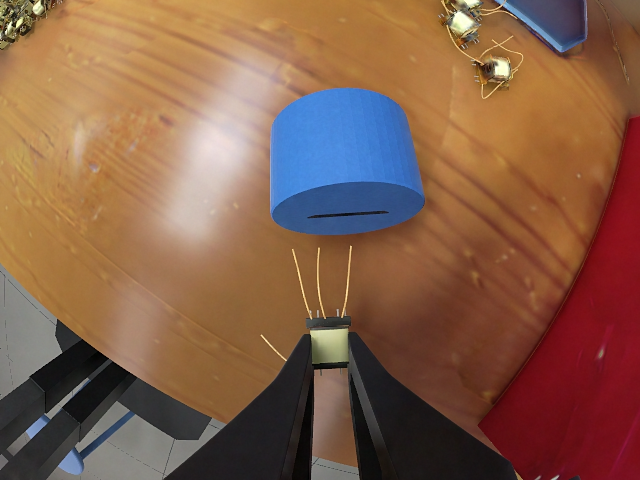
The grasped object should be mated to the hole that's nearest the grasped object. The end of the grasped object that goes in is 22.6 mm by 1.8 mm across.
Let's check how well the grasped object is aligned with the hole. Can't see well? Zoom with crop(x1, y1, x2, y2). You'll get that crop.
crop(210, 160, 440, 390)
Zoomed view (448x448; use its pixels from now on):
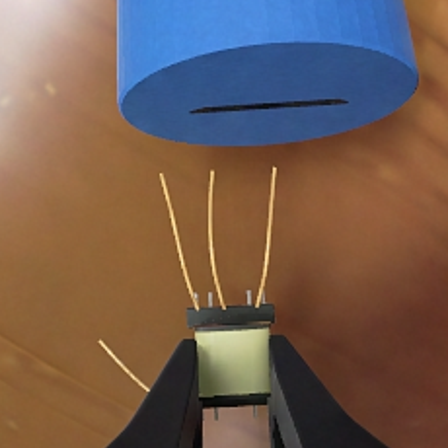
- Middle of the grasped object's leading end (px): (218, 170)
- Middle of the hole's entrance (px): (269, 105)
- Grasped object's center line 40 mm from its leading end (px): (229, 379)
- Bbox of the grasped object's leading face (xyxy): [162, 166, 273, 173]
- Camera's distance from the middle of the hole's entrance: 10.0 cm
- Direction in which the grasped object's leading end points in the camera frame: [-0.05, -0.97, 0.24]
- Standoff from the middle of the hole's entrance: 7.1 mm
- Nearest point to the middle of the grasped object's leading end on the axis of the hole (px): (273, 145)
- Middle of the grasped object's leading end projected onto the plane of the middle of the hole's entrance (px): (215, 134)
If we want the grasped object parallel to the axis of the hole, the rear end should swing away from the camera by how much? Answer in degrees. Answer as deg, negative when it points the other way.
-1
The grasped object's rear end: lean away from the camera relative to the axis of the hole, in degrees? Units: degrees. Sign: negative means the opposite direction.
1
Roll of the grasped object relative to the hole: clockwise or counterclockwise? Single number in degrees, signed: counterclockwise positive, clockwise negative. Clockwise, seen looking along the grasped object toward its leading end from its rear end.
-1
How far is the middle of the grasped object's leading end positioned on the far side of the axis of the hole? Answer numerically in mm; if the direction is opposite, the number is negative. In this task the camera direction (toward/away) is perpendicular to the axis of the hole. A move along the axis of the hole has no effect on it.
14.8
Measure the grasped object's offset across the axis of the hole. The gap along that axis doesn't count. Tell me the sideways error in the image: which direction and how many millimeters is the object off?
Left, 10.3 mm
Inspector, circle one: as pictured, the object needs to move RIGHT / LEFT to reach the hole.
Right
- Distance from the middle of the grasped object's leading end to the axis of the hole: 18.0 mm
